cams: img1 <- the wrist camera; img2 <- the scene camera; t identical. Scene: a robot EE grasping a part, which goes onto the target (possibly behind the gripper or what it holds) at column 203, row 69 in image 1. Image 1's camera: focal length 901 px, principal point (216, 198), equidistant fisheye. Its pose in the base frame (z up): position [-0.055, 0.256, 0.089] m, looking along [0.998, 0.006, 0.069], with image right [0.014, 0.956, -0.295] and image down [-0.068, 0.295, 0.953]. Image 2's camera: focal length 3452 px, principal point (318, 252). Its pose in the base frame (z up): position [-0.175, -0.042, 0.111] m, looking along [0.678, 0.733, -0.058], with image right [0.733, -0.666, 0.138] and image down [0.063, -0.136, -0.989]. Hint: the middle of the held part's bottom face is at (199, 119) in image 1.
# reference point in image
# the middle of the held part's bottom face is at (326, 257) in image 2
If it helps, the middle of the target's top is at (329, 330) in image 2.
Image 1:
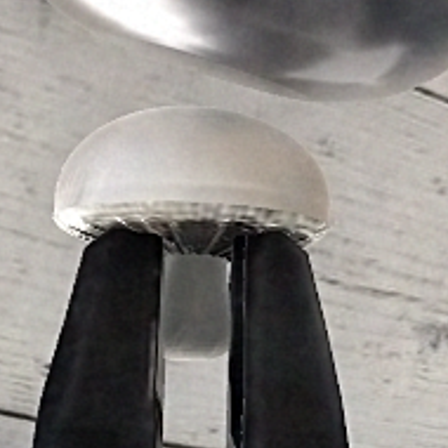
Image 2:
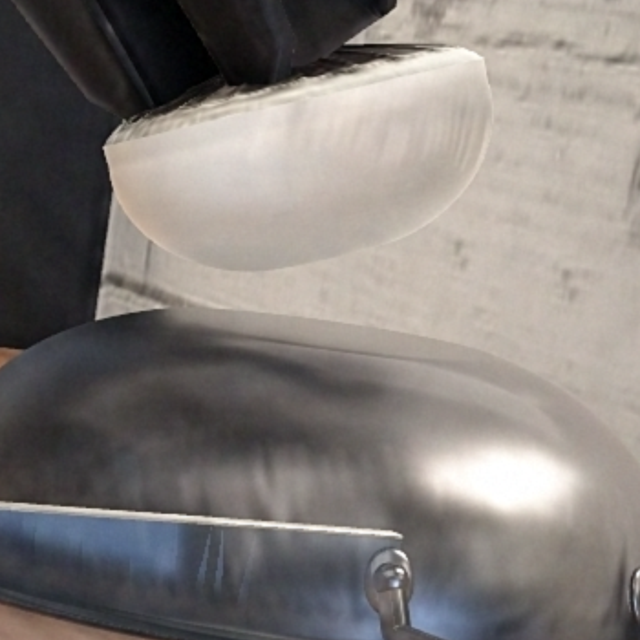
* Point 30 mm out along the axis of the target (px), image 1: (151, 239)
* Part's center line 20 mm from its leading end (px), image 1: (192, 237)
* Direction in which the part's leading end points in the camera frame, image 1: [0.05, -0.98, 0.19]
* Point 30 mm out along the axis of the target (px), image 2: (365, 72)
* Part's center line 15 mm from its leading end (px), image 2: (298, 130)
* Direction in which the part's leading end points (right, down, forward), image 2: [0.21, 0.98, 0.05]
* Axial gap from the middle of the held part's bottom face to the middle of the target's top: 8.2 mm
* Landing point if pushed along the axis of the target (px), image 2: (316, 327)
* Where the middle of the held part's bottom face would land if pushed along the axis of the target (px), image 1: (213, 72)
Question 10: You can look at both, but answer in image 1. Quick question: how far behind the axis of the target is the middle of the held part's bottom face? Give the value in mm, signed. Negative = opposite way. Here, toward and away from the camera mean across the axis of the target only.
-0.3
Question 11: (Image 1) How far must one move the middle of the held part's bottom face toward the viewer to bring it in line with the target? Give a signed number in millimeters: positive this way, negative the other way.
-0.3
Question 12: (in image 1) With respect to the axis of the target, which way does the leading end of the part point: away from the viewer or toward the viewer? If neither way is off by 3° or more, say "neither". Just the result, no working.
Away
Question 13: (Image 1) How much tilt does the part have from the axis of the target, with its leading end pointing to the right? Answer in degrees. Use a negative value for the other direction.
-13
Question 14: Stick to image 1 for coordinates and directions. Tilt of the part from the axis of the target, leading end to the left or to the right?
Left
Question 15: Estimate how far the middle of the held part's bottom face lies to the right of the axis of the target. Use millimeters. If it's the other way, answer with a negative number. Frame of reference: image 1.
1.9
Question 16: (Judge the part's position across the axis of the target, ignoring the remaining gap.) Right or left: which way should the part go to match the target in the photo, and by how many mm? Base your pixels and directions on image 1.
Left, 1.9 mm
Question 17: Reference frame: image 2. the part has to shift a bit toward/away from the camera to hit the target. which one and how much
toward, 1.2 mm
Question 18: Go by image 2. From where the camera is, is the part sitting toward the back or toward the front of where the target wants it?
back
